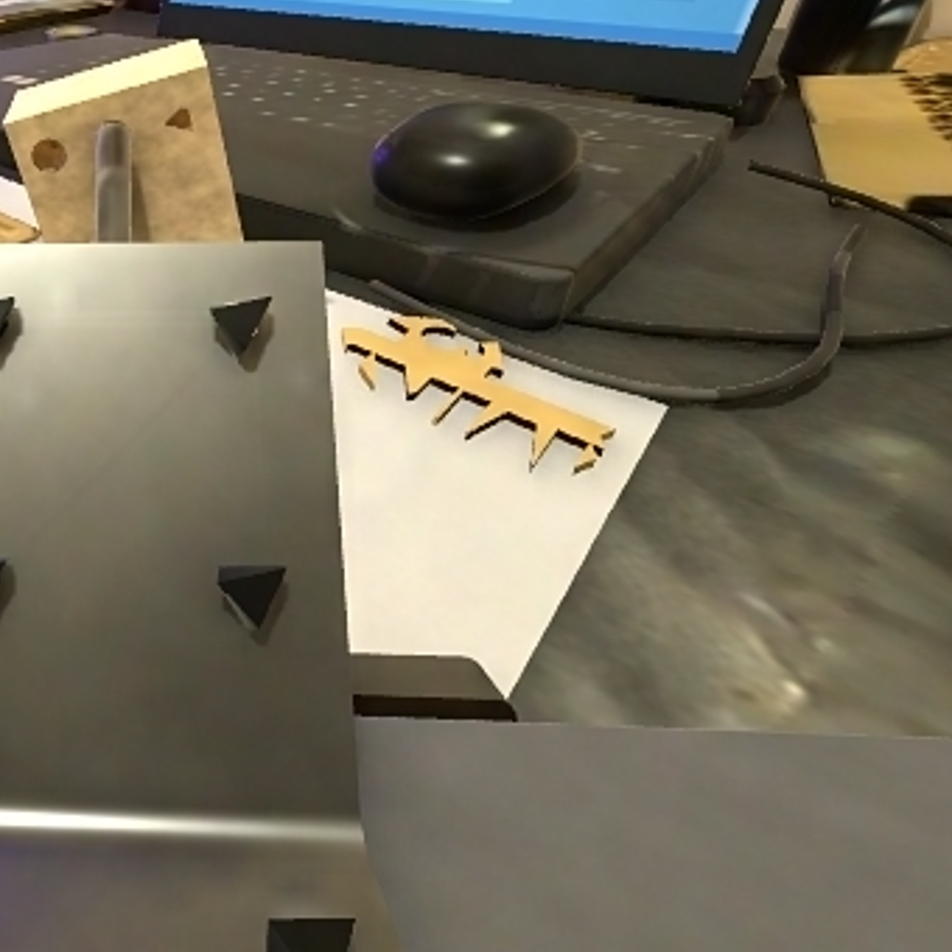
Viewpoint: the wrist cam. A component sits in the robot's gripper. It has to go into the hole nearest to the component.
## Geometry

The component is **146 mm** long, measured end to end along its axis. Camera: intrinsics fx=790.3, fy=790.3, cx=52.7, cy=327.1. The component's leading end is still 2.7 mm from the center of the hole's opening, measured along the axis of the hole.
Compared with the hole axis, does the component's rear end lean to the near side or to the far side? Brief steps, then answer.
Leading end at (113, 133)
30 mm back along its center line: (113, 231)
If it were straight, that would be at (111, 175)
The difference has a component of 62.6 px to the far side
At about 4.29 px/mm, that's 62.6 / 4.29 = 14.6 mm
Its rear end leans asin(14.6 / 30) = 29° that way, so its leading end points to the near side
Answer: far side
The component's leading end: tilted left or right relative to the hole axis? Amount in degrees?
left, 2 deg
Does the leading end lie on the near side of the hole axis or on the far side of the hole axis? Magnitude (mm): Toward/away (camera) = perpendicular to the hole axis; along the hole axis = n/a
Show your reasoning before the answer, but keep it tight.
Leading end at (113, 133), hole at (113, 138)
Gap along the axis ≈ 2.7 mm
Pushed straight in, it lands at (113, 130)
Its miss has a component of 7.6 px to the near side
Scale that way ≈ 3.96 px/mm
Offset = 7.6 / 3.96 = 1.9 mm
Answer: near side, 1.9 mm
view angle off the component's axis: 46 deg
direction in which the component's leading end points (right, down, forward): [0.04, -0.86, 0.51]
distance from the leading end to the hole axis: 1.9 mm
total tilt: 29 deg
